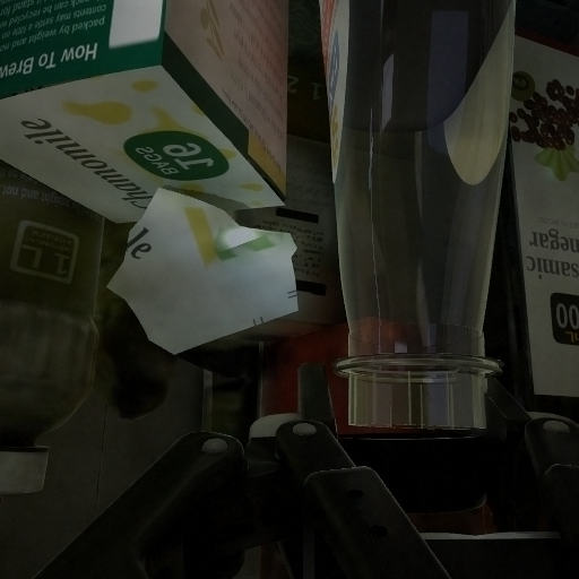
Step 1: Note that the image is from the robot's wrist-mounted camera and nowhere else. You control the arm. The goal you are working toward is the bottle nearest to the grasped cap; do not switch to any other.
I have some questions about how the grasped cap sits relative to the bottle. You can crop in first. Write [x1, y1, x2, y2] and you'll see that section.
[240, 279, 540, 579]
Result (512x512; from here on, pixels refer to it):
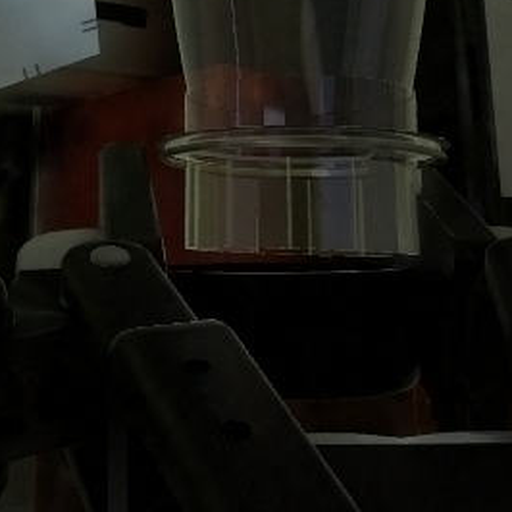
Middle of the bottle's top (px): (300, 252)
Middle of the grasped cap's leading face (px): (273, 266)
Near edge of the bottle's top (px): (302, 248)
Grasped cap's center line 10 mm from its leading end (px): (276, 336)
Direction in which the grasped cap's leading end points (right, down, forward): [-0.01, -0.98, 0.20]
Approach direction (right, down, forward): [0.03, -0.97, 0.25]
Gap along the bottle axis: 2.2 mm
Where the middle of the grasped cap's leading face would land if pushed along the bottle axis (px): (273, 251)

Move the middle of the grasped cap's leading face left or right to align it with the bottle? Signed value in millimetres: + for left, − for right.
-4.0

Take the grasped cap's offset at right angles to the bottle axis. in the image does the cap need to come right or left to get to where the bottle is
right

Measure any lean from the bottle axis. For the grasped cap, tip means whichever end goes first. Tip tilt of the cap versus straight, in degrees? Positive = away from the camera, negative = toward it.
-3°

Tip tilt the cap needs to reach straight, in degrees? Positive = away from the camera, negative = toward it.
+3°

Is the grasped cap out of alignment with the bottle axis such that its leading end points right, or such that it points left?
Left

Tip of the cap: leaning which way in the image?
Left
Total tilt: 4°
